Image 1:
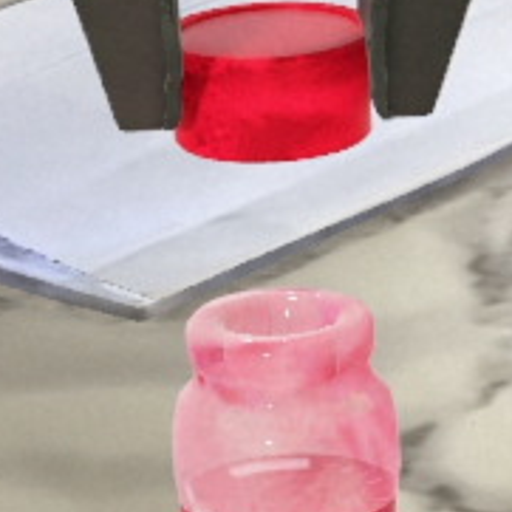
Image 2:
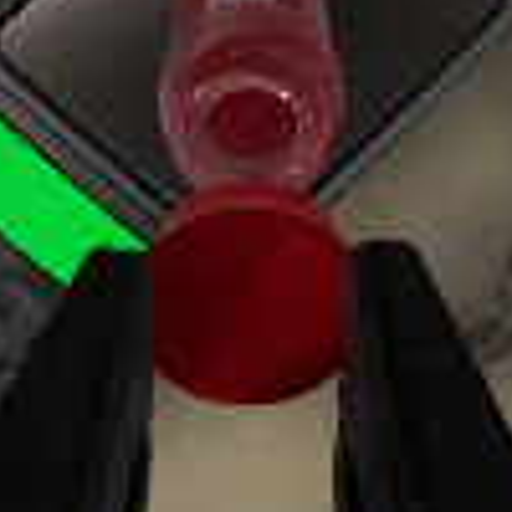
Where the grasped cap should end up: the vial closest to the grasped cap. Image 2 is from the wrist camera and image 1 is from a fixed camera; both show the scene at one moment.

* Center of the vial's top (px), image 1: [279, 315]
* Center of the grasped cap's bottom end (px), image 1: [273, 136]
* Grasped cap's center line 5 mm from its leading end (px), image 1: [270, 76]
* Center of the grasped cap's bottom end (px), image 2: [249, 263]
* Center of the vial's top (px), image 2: [250, 135]
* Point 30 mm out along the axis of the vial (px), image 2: [248, 286]
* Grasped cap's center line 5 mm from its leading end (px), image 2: [248, 290]
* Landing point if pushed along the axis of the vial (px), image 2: [250, 181]
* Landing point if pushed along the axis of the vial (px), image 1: [283, 334]
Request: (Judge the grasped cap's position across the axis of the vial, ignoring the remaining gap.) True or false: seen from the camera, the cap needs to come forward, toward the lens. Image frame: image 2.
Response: True
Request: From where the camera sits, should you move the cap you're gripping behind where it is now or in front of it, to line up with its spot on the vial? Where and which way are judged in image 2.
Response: In front
